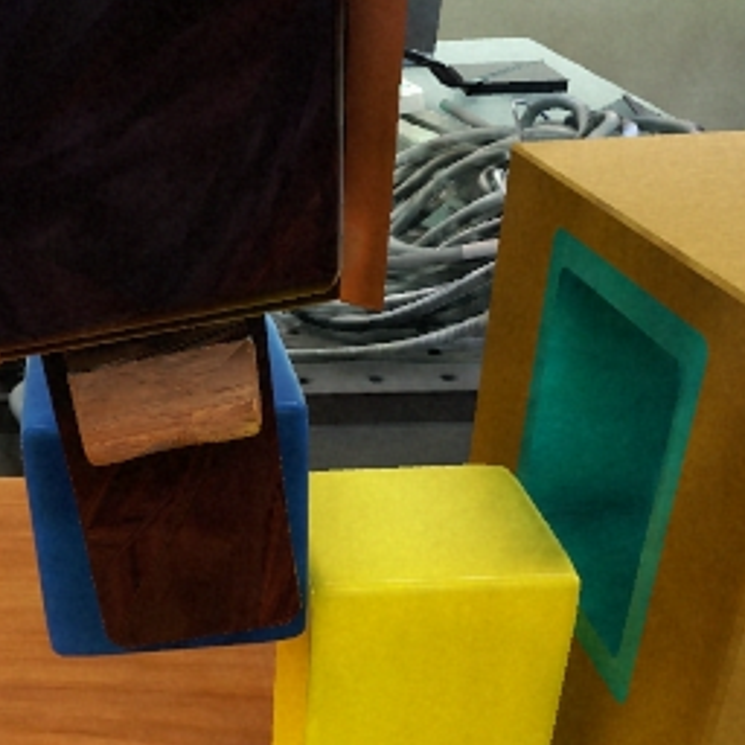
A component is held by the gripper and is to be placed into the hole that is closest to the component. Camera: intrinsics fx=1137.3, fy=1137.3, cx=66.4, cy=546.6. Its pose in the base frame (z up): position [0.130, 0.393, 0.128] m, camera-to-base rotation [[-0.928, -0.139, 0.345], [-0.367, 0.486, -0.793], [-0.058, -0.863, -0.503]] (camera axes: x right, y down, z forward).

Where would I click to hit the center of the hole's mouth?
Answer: (587, 453)

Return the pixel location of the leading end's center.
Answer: (289, 466)

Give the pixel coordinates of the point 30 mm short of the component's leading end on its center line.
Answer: (40, 488)

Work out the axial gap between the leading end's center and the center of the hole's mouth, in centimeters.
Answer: 3.51 cm

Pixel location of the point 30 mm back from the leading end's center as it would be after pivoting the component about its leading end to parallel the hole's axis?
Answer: (39, 476)

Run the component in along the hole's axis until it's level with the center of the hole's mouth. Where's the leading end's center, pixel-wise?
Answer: (589, 455)

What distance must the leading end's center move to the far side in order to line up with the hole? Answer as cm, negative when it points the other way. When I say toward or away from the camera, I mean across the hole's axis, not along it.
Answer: 0.04

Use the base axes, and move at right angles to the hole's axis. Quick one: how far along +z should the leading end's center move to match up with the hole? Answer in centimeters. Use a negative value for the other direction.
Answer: 0.00

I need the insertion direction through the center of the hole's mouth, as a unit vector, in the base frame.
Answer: [-0.94, -0.34, 0.00]

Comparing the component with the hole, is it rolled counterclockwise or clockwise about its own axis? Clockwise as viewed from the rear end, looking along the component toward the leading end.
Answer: Clockwise

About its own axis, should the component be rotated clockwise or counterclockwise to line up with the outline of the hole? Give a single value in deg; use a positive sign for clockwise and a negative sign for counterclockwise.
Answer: -2

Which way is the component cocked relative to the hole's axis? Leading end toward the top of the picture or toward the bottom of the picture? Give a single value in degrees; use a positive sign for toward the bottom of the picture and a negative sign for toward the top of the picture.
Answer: -3

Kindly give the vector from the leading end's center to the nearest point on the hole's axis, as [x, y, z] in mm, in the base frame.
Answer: [0.1, -0.4, 0.0]

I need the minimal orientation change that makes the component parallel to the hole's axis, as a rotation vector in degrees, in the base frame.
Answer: [1, -3, -1]

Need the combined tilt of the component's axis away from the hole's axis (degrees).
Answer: 3 degrees
